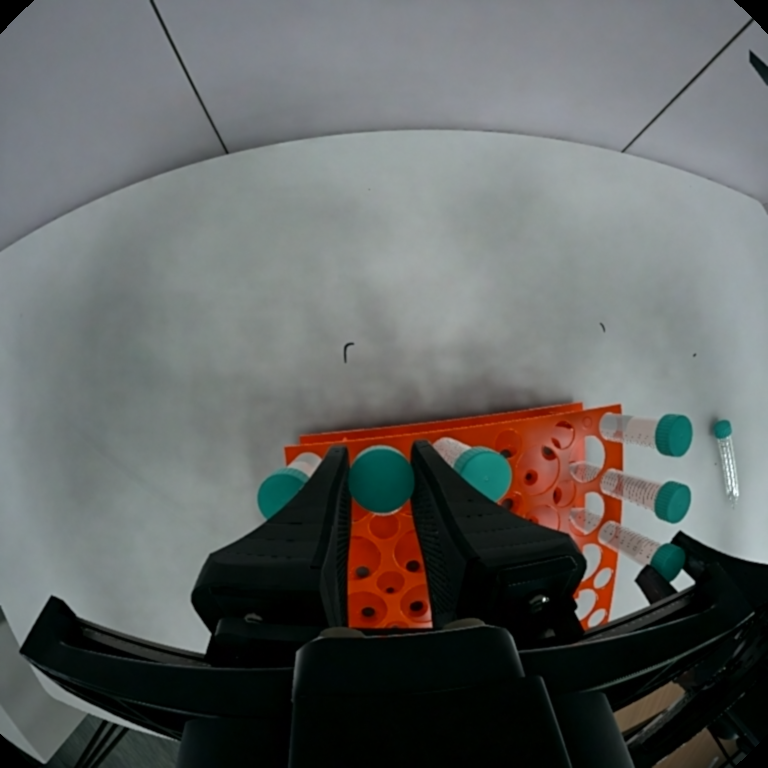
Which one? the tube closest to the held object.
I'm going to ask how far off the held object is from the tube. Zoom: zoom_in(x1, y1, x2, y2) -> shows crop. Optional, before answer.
zoom_in(320, 400, 470, 550)
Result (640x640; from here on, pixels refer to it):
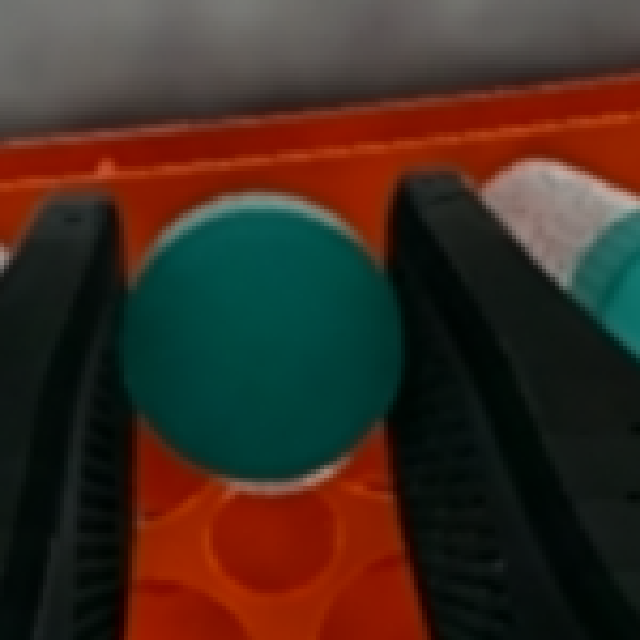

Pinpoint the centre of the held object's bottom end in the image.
[259, 327]

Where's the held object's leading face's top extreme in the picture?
[258, 193]

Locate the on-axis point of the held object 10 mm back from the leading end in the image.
[263, 348]

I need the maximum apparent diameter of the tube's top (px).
202

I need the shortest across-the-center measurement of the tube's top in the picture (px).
189

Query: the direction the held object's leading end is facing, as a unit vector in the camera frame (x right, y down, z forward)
[-0.04, 0.10, 0.99]

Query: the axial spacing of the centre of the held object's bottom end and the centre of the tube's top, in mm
5

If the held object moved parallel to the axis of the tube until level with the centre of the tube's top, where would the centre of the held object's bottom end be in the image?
[256, 314]

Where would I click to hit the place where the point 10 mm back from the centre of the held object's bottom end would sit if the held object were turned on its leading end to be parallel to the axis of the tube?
[265, 357]

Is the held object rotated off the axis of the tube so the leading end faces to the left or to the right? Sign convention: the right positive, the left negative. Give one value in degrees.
+1

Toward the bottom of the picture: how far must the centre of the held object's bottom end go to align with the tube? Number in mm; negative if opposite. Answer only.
+7

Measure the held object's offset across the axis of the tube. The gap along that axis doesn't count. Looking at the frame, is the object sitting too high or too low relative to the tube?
Too high

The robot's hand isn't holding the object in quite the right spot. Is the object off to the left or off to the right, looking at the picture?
It's off to the left.

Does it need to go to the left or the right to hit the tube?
right

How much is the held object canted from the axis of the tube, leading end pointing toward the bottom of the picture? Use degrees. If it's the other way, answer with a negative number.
+4
